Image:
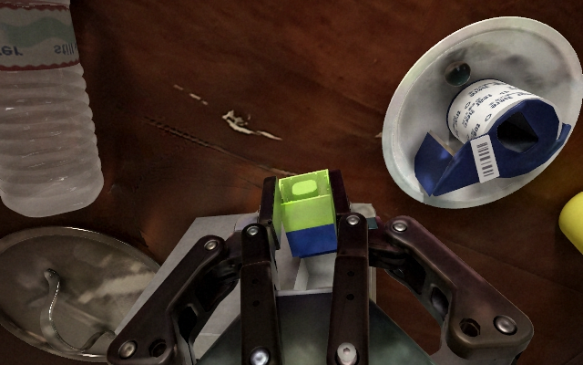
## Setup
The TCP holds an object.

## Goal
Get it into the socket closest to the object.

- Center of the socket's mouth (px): x=324, y=272
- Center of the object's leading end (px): x=317, y=242
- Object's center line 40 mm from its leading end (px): x=305, y=190
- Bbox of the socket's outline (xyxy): [292, 252, 353, 295]
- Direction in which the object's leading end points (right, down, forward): [0.23, 0.86, 0.46]
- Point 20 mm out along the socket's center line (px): x=317, y=248
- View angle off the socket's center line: 46°
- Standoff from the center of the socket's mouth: 8.6 mm
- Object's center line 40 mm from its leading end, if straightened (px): x=304, y=190
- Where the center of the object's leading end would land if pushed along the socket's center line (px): x=320, y=251
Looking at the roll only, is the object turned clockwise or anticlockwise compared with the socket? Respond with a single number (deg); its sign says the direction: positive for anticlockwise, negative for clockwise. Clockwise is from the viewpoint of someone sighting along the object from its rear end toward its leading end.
12
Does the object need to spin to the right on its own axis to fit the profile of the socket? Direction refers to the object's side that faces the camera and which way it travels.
No
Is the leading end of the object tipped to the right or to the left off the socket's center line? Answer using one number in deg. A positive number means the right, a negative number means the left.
-1
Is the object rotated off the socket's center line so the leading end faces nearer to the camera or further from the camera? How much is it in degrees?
Nearer, 1°
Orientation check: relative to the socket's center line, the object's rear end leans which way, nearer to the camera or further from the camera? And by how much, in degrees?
Further, 1°
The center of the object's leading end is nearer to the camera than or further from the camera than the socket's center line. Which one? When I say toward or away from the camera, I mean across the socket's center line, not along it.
Further
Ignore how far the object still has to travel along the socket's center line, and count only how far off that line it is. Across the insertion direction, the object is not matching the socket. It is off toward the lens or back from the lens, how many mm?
Back from the lens, 19.2 mm.
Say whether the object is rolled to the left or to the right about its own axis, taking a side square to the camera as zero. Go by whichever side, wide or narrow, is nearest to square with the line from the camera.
Left
